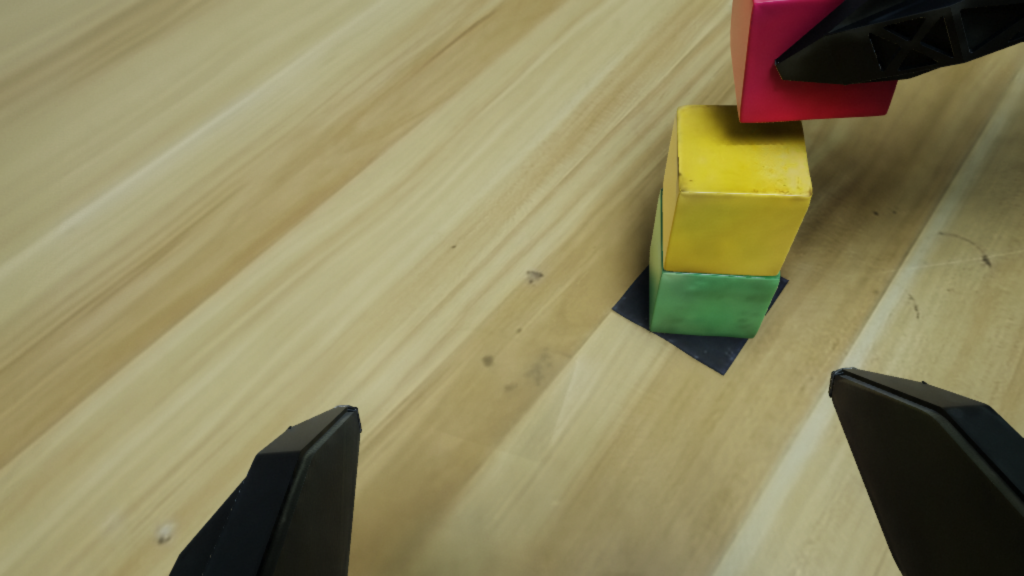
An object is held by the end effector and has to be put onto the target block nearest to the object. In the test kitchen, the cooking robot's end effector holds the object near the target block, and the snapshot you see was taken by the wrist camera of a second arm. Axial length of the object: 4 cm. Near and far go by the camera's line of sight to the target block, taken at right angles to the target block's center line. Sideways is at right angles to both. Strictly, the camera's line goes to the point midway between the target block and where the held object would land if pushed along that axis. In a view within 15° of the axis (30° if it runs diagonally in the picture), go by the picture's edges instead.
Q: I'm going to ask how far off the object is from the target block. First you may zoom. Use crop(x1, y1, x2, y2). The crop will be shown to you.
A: crop(600, 0, 990, 390)
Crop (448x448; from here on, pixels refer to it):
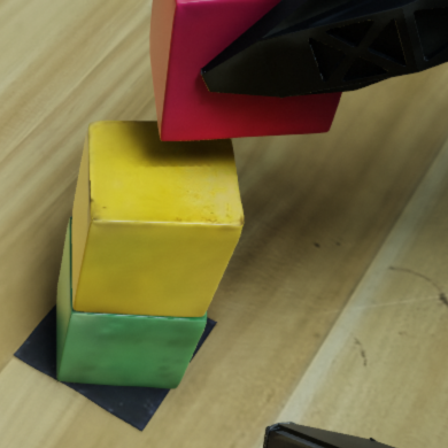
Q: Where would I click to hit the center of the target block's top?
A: (162, 168)
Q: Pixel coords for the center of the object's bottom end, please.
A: (232, 87)
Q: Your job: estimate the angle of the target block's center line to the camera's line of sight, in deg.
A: 48 deg
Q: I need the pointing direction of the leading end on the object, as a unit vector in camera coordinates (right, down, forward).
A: [0.17, 0.58, 0.80]
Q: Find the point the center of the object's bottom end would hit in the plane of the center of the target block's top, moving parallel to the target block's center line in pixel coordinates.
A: (218, 126)
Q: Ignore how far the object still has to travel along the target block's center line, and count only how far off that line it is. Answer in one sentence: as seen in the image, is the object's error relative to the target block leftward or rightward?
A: Its error is rightward.
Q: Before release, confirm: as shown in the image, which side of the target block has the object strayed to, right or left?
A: Right
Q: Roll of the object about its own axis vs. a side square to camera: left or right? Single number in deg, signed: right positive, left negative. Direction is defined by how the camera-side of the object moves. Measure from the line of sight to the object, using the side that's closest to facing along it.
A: +14
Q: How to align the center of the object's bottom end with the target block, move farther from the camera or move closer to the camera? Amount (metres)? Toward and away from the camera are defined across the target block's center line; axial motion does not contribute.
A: Closer, 0.0212 m
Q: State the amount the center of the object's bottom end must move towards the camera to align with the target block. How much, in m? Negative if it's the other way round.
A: +0.0212
